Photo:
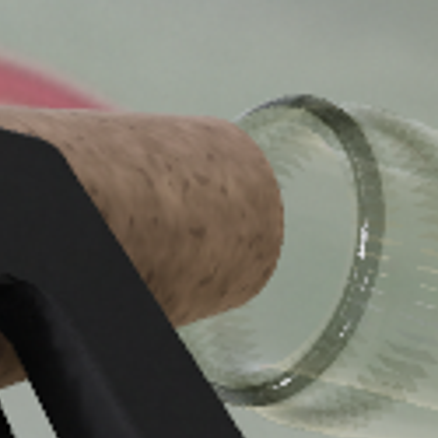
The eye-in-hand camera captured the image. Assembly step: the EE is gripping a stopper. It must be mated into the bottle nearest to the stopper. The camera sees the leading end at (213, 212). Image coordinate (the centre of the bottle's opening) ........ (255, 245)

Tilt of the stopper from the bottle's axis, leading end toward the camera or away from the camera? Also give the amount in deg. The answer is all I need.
away, 12.2 deg

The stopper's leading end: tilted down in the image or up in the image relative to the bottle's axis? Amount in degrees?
up, 15.9 deg

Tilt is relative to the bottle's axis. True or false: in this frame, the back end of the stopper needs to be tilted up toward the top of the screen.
True

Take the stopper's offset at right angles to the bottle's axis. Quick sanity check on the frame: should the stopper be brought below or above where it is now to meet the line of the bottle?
Below

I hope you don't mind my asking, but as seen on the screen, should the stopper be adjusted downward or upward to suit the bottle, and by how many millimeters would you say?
Downward, 1.8 mm

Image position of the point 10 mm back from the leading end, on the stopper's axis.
(130, 224)

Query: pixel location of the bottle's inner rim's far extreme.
(180, 224)

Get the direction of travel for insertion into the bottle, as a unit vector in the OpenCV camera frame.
[0.86, 0.22, 0.45]

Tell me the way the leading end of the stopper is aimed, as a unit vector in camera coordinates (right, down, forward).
[0.80, -0.08, 0.60]

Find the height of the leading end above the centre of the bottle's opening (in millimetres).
5.1 mm

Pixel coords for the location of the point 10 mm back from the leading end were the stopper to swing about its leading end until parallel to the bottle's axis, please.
(119, 187)

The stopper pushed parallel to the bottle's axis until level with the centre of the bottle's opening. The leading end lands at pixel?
(259, 225)

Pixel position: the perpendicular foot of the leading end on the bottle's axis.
(209, 233)
